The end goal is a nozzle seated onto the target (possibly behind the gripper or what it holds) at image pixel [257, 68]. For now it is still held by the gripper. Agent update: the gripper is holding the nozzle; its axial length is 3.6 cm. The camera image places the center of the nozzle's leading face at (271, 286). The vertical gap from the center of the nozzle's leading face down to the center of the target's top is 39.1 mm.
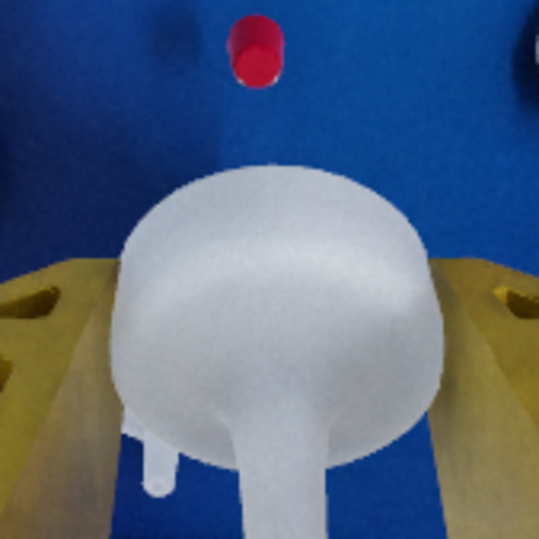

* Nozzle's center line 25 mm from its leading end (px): (284, 513)
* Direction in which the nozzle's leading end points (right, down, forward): [0.03, -0.51, 0.86]
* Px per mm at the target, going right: 7.2
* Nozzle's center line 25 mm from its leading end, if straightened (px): (284, 479)
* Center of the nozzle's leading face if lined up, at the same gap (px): (267, 220)
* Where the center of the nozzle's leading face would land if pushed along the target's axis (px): (260, 119)
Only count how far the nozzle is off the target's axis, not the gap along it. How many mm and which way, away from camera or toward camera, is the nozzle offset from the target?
8.0 mm away from the camera.
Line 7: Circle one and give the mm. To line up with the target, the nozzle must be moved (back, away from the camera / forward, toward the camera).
Forward, toward the camera, 8.0 mm
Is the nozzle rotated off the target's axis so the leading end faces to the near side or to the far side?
Near side
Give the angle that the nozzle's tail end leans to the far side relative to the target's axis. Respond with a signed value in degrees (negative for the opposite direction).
9
